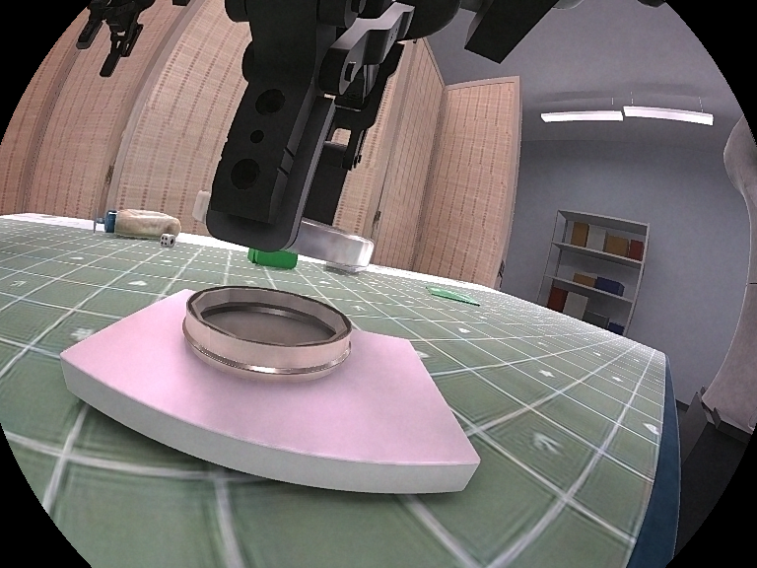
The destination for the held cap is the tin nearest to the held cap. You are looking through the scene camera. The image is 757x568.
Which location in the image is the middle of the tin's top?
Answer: x=270, y=309

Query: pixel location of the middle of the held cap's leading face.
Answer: x=281, y=237

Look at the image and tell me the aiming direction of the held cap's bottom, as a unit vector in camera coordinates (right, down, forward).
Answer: [-0.32, 0.94, 0.14]

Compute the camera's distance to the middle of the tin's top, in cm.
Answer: 10.7 cm

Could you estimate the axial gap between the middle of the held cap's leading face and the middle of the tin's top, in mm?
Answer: 27.1 mm

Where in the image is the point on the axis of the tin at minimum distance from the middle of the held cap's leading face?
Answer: x=282, y=237

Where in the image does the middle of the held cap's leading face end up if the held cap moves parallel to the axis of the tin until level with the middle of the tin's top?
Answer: x=269, y=308

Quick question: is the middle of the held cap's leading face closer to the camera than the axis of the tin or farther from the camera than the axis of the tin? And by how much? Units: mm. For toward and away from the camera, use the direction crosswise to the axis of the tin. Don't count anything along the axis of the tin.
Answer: farther, 0.5 mm

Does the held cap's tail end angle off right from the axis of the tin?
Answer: yes

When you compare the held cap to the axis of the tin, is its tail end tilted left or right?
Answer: right

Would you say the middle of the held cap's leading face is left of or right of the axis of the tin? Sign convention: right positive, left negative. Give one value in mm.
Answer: -0.4

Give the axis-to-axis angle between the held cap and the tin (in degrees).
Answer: 5.4°
